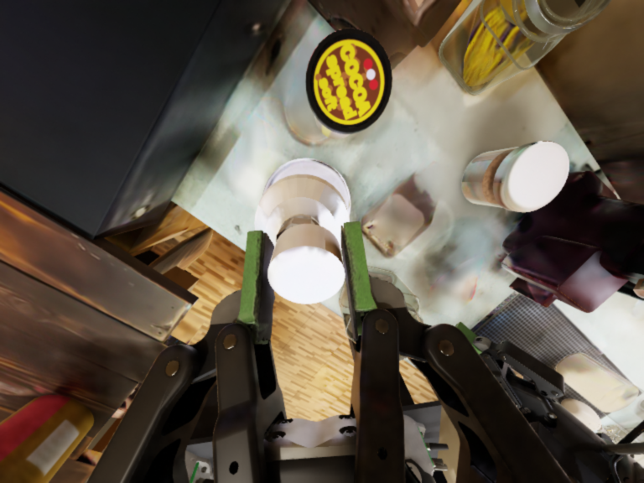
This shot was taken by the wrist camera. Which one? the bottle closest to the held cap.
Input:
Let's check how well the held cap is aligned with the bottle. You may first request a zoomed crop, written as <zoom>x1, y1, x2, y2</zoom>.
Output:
<zoom>250, 200, 360, 310</zoom>
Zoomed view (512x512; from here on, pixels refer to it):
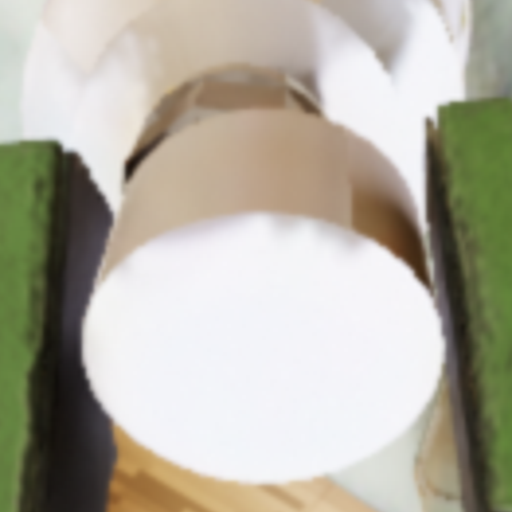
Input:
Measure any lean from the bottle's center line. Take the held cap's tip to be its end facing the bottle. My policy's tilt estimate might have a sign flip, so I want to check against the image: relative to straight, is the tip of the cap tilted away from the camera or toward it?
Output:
The tip is tilted toward the camera.
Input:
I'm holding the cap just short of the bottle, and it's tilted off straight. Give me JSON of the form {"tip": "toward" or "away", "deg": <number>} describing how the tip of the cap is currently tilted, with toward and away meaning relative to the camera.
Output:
{"tip": "toward", "deg": 16}
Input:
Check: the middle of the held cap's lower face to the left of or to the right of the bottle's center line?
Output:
Right
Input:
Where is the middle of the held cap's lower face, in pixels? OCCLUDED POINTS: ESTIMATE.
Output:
(270, 242)
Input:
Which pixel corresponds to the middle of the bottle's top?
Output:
(231, 216)
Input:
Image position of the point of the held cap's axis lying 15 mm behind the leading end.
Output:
(265, 335)
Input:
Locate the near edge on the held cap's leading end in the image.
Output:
(285, 108)
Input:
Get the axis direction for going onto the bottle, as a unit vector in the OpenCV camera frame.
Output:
[-0.06, -0.30, 0.95]
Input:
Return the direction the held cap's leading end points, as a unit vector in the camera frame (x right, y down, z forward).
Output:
[-0.03, -0.54, 0.84]
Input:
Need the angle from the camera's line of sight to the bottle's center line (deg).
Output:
19
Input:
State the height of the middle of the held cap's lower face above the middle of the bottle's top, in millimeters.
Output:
9.4
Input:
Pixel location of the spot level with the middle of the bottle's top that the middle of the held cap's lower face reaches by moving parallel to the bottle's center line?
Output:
(271, 214)
